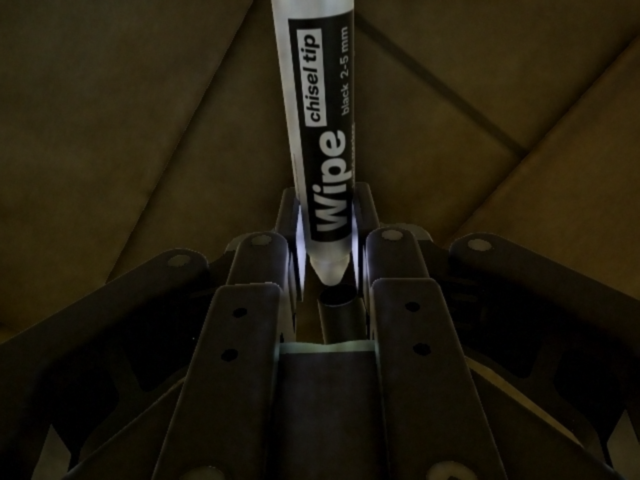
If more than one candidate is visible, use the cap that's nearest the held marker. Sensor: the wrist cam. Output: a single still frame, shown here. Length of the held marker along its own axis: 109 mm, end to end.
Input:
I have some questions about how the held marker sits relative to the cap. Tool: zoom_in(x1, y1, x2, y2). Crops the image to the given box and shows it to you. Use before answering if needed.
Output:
zoom_in(180, 150, 350, 320)
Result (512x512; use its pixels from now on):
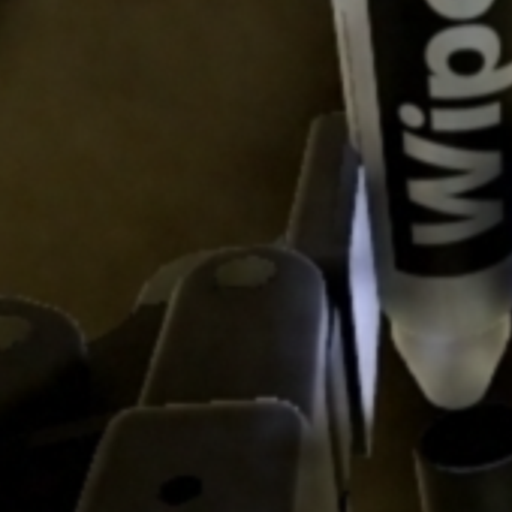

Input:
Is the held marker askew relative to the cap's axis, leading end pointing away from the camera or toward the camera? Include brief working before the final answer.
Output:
If it were straight, the held marker would be seen about 62° from end-on
It's seen about 43° from end-on
Its back end leans 62 - 43 = 19° toward the camera, so its leading end points away from the camera
=> Away

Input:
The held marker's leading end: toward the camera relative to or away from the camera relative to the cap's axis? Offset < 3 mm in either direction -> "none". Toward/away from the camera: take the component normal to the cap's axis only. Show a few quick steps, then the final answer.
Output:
Leading end at x=455, y=385, cap at x=477, y=434
Gap along the axis ≈ 5.0 mm
Pushed straight in, it lands at x=462, y=418
Its miss has a component of 18.8 px away from the camera
Scale that way ≈ 4.01 px/mm
Offset = 18.8 / 4.01 = 4.7 mm
=> Away

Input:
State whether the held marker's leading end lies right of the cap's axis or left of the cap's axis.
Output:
Left

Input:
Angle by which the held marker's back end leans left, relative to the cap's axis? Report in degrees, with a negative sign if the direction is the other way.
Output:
-6

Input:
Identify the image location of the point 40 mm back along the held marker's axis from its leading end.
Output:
x=437, y=122

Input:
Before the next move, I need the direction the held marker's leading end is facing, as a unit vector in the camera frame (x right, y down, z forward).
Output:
[0.06, 0.75, 0.65]

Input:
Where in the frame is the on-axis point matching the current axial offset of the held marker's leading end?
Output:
x=469, y=400
